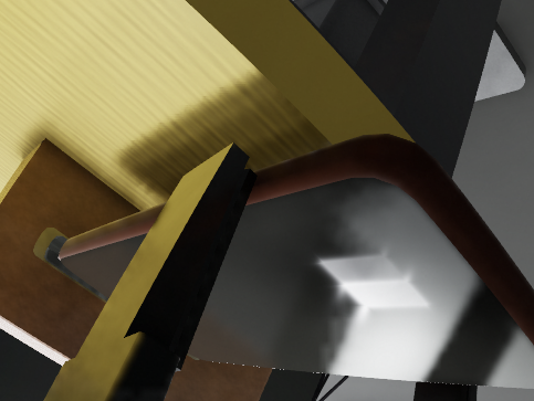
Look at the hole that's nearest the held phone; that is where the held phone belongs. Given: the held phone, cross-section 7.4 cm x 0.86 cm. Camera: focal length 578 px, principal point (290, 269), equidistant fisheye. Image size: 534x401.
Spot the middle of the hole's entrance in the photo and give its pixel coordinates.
(126, 297)
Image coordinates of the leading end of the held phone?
(132, 304)
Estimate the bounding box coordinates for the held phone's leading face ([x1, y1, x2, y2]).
[59, 246, 199, 356]
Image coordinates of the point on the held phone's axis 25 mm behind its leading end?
(162, 303)
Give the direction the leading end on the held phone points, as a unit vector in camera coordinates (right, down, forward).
[-0.64, 0.07, 0.77]
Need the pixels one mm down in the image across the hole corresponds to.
2.5
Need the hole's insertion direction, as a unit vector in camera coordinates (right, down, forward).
[-0.64, 0.07, 0.76]
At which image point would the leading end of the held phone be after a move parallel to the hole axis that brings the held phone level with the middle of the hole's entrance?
(119, 304)
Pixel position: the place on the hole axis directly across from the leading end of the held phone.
(140, 296)
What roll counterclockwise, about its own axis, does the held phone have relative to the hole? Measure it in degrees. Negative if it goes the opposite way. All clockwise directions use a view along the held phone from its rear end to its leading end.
-2
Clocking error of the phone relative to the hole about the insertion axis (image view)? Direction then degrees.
CW 2 deg
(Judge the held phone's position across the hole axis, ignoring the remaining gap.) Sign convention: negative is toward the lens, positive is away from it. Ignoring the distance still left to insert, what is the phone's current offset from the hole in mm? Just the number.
-3.3
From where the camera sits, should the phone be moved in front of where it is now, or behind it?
behind
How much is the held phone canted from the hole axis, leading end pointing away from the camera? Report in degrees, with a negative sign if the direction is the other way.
0
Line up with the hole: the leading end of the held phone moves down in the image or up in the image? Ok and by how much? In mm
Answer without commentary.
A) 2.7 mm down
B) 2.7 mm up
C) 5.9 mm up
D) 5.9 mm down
B
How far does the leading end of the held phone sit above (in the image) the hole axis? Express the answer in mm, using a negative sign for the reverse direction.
-2.7
